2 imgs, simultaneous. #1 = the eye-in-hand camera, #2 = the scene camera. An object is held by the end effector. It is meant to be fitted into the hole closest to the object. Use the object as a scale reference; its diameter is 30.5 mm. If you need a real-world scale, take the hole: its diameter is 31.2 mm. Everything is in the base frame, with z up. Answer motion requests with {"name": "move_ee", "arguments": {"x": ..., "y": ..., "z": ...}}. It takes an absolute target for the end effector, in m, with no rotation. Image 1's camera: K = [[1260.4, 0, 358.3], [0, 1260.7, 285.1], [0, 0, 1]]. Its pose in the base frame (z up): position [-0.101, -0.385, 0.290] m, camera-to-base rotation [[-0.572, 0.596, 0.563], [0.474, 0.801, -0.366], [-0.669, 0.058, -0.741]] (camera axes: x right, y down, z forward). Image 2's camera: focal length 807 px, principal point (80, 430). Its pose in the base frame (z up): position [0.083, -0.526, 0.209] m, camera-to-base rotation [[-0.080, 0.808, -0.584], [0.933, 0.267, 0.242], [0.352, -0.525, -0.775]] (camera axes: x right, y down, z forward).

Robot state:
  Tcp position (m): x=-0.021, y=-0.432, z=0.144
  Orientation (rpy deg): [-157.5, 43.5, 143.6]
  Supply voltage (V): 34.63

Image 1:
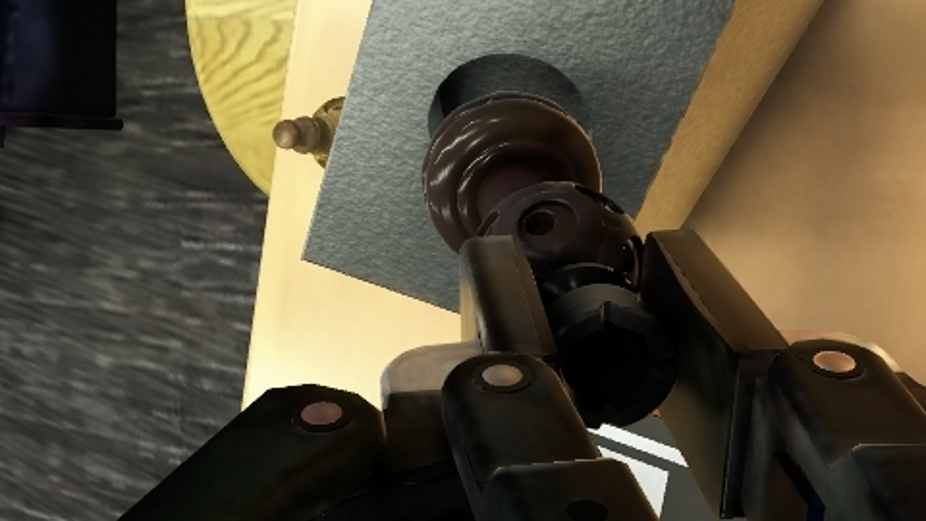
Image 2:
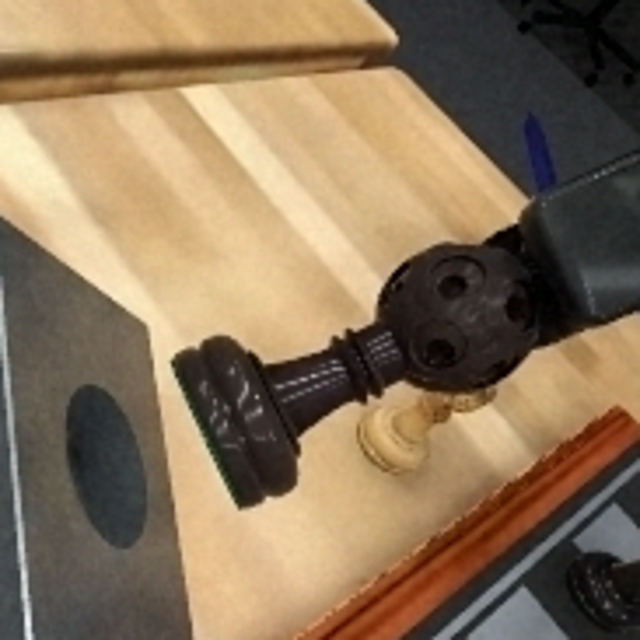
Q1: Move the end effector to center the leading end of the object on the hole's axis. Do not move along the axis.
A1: {"name": "move_ee", "arguments": {"x": -0.019, "y": -0.432, "z": 0.144}}
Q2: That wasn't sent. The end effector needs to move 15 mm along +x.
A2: {"name": "move_ee", "arguments": {"x": -0.006, "y": -0.432, "z": 0.144}}
